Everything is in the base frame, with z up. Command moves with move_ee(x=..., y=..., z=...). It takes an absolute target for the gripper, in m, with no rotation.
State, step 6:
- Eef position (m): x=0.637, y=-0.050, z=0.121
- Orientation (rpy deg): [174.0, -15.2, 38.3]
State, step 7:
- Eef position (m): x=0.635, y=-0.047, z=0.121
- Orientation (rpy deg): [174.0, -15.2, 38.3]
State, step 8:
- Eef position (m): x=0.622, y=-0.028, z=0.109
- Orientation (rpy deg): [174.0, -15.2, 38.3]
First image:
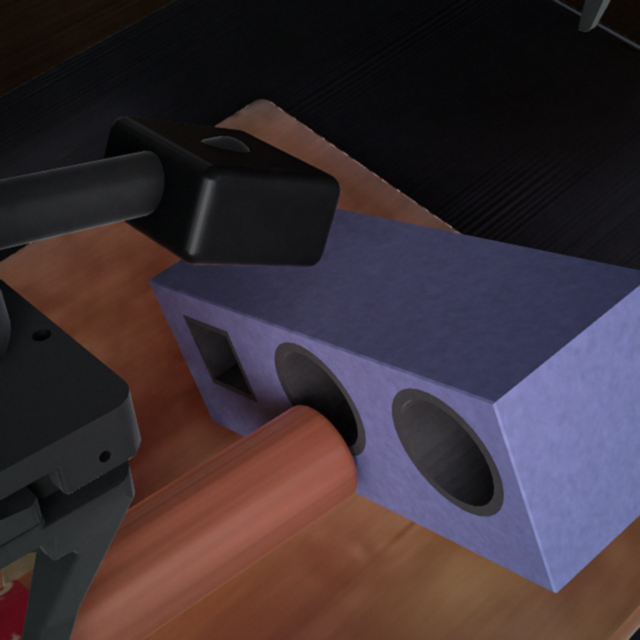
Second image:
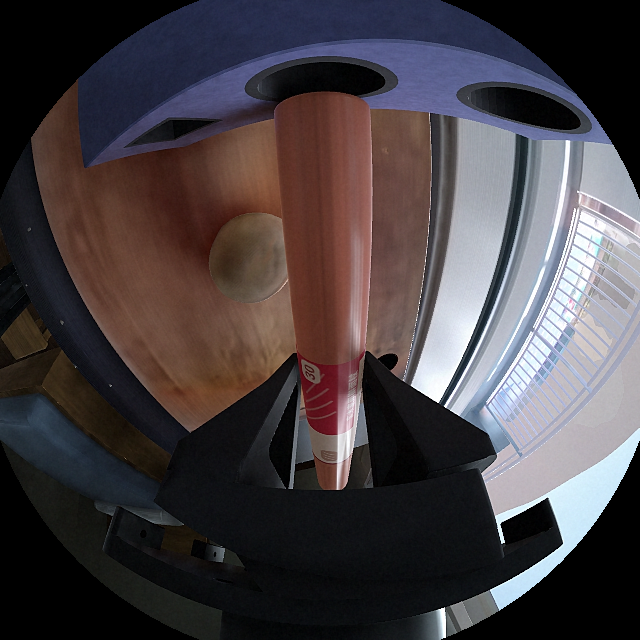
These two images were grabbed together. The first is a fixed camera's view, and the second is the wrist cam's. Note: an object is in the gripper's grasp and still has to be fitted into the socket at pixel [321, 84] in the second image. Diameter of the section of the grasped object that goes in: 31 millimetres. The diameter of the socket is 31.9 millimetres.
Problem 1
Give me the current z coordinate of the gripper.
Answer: 0.109 m
